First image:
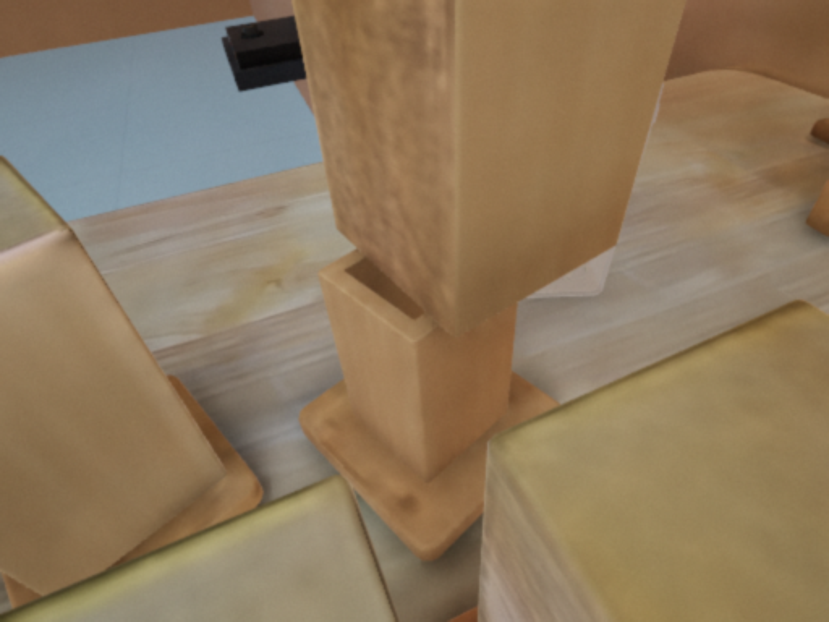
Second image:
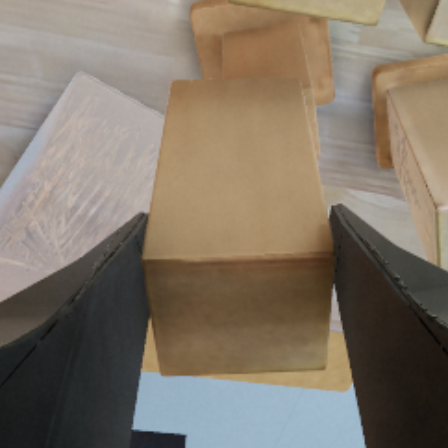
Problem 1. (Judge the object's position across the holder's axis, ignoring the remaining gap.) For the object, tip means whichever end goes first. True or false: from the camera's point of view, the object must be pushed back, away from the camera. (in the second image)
True

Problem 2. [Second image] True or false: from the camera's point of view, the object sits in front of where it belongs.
True

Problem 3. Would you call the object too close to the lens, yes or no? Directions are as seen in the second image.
Yes

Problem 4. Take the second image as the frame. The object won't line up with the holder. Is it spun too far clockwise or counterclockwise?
It's spun 8° too far clockwise.

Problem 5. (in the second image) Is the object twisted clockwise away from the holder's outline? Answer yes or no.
Yes

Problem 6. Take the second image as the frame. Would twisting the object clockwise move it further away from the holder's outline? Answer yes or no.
Yes

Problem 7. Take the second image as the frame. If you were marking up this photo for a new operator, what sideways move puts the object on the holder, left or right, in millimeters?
Right, 12.2 mm

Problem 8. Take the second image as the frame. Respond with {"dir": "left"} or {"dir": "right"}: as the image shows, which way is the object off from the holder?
{"dir": "left"}
